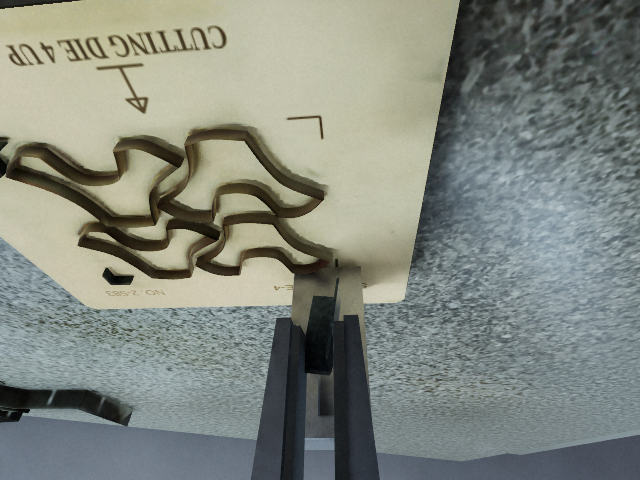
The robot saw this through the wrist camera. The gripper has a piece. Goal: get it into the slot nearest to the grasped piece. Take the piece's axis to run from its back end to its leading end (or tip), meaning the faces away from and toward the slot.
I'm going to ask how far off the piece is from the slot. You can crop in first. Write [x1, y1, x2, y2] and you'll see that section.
[230, 280, 430, 480]
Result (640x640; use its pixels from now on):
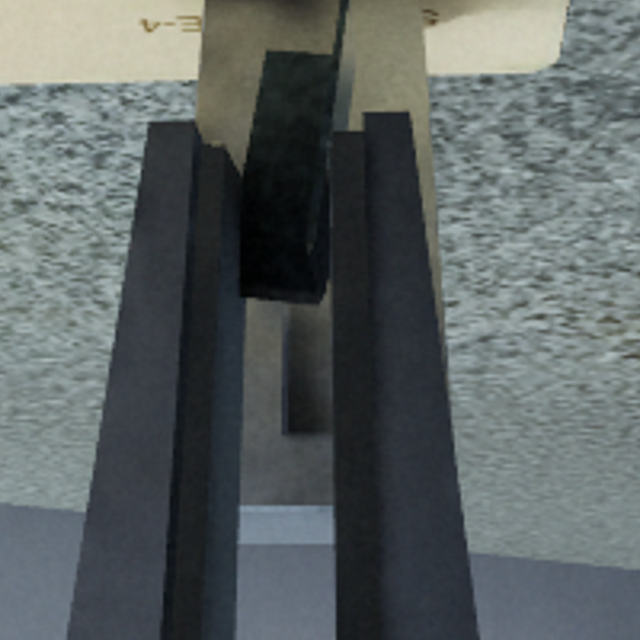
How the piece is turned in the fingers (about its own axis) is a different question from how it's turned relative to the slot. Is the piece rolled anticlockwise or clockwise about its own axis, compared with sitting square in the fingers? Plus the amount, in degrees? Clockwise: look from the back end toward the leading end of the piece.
8° clockwise
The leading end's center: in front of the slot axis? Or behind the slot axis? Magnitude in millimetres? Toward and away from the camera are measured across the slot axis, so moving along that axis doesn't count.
3.8 mm in front
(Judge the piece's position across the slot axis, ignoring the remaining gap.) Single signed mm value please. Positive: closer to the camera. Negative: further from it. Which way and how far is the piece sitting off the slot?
3.8
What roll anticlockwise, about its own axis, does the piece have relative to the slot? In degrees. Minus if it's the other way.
-8
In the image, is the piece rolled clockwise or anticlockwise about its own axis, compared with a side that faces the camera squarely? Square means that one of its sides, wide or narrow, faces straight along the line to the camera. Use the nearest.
clockwise
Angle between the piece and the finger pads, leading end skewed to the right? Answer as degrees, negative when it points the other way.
1
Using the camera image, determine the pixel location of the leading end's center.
(294, 170)
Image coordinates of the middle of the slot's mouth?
(330, 320)
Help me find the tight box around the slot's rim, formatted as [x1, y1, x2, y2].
[281, 217, 382, 435]
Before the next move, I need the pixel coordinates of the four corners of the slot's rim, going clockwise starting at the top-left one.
(284, 220), (374, 217), (382, 434), (281, 435)
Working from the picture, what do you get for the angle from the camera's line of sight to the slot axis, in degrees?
18
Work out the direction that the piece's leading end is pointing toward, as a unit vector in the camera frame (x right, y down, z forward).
[0.11, 0.64, 0.76]
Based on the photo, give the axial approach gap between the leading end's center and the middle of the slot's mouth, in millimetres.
54.7
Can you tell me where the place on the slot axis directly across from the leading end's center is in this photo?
(283, 135)
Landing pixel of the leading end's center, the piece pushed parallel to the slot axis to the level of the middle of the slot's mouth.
(339, 348)
